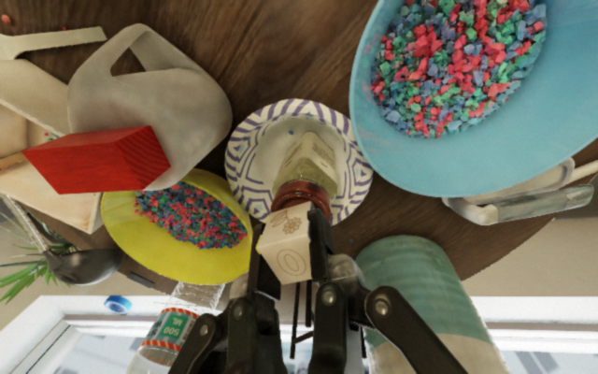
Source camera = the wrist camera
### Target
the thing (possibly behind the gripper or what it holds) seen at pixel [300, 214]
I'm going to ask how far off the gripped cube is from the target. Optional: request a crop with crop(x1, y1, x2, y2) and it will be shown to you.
crop(220, 140, 360, 280)
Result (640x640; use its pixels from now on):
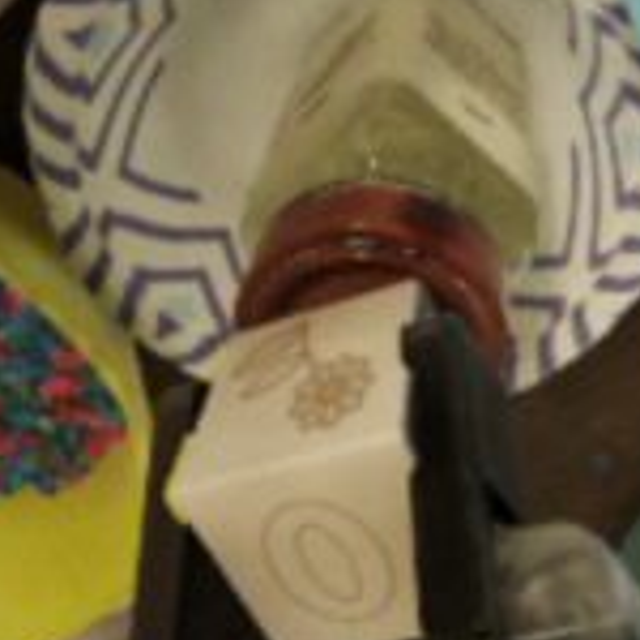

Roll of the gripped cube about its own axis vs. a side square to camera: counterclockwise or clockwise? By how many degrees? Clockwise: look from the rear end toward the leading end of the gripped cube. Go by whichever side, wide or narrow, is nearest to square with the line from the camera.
counterclockwise, 31°

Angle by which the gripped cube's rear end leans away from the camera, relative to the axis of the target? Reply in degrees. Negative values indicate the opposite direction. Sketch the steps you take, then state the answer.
Leading end at [362, 391]
20 mm back along its center line: [344, 497]
If it were straight, that would be at [346, 505]
The difference has a component of 7.9 px towards the camera
At about 5.56 px/mm, that's 7.9 / 5.56 = 1.4 mm
Its rear end leans asin(1.4 / 20) = 4° that way, so its leading end points away from the camera
=> -4

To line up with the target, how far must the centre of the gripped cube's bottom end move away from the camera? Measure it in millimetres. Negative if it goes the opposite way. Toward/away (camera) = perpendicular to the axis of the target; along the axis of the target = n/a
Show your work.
Leading end at [362, 391], target at [368, 342]
Gap along the axis ≈ 17.7 mm
Pushed straight on, it lands at [373, 310]
Its miss has a component of 32.3 px towards the camera
Scale that way ≈ 4.99 px/mm
Offset = 32.3 / 4.99 = 6.5 mm
=> 6.5

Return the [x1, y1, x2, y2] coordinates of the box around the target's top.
[231, 226, 507, 440]

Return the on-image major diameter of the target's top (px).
279 px

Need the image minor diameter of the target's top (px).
213 px

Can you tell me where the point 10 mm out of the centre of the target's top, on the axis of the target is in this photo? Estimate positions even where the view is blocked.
[361, 386]

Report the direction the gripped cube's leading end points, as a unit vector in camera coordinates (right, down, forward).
[0.11, -0.49, 0.87]

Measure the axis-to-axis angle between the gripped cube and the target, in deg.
4°
